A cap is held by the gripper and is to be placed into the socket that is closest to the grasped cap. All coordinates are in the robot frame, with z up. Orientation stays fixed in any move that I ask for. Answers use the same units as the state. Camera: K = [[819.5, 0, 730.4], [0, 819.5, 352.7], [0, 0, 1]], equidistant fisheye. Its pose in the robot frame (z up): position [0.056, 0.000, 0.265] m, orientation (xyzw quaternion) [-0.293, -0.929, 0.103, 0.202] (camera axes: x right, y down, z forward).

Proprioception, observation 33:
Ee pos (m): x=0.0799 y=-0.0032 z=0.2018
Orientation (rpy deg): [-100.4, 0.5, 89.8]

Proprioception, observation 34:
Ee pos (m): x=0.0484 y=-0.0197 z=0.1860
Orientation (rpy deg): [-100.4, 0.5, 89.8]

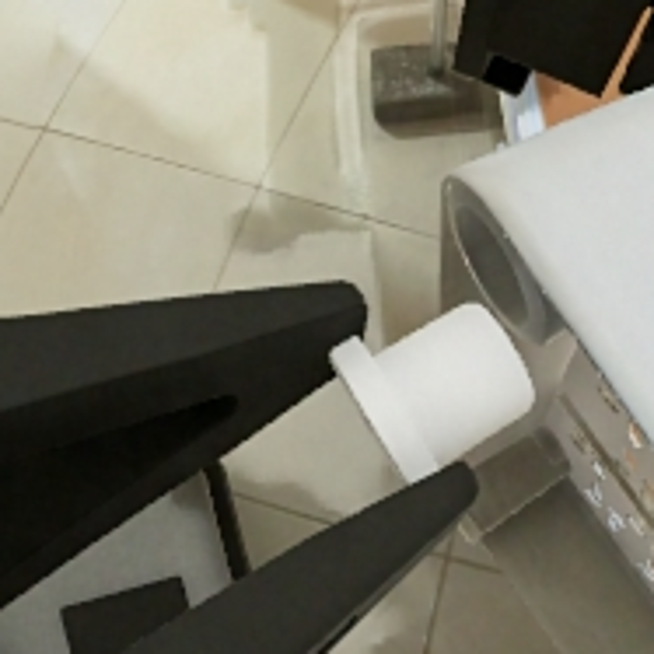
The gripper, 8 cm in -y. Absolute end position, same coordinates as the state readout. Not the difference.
x=0.0484 y=-0.0997 z=0.1860
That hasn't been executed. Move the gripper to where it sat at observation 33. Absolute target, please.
x=0.0799 y=-0.0032 z=0.2018
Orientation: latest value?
[-100.4, 0.5, 89.8]
